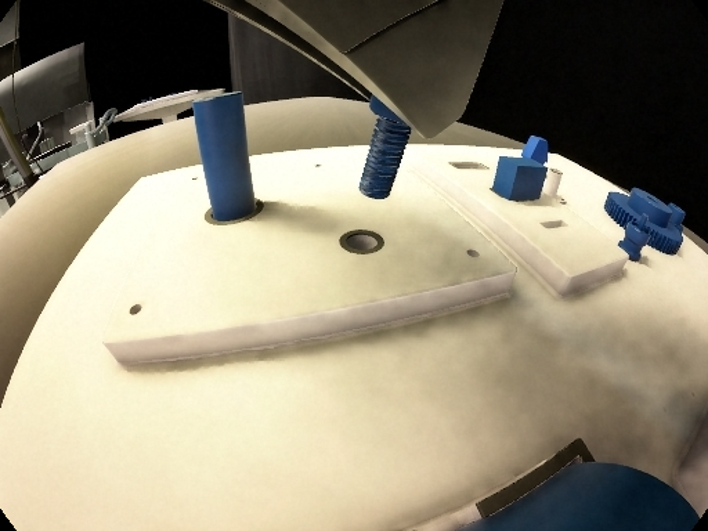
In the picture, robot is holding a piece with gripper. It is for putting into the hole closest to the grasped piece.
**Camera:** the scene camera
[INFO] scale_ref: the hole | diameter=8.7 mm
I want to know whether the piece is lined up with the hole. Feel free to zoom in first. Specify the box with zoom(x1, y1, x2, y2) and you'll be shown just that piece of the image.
zoom(240, 50, 490, 300)
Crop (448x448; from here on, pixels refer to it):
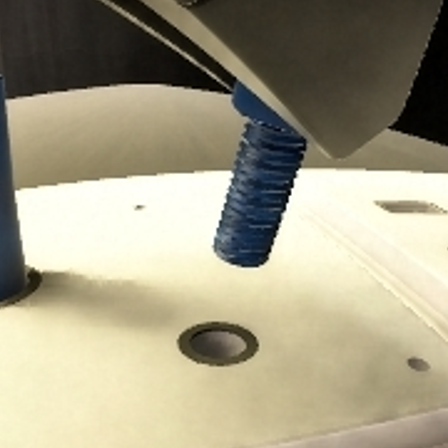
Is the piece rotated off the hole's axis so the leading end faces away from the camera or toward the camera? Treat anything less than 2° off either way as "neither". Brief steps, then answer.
If it were straight, the piece would be seen about 67° from end-on
It's seen about 60° from end-on
Its rear end leans 67 - 60 = 7° toward the camera, so its leading end points away from the camera
Answer: away
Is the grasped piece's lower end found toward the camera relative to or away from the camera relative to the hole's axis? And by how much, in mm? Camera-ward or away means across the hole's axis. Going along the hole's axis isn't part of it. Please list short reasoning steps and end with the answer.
Leading end at x=240, y=252, hole at x=218, y=342
Gap along the axis ≈ 15.8 mm
Pushed straight in, it lands at x=235, y=346
Its miss has a component of 3.2 px toward the camera
Scale that way ≈ 3.5 px/mm
Offset = 3.2 / 3.5 = 0.9 mm
Answer: 0.9 mm toward
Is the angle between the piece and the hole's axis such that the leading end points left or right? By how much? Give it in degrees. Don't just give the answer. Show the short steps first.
Leading end at x=240, y=252
20 mm back along its center line: x=281, y=119
If it were straight, that would be at x=247, y=109
The difference has a component of 33.2 px right
At about 8.2 px/mm, that's 33.2 / 8.2 = 4.0 mm
Its rear end leans asin(4.0 / 20) = 12° that way, so its leading end points left
Answer: 12° left
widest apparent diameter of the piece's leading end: 59 px
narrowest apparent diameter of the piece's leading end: 29 px
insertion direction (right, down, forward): [-0.02, 0.79, 0.61]
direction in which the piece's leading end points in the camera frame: [-0.21, 0.67, 0.71]
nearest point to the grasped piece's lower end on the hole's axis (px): x=221, y=248
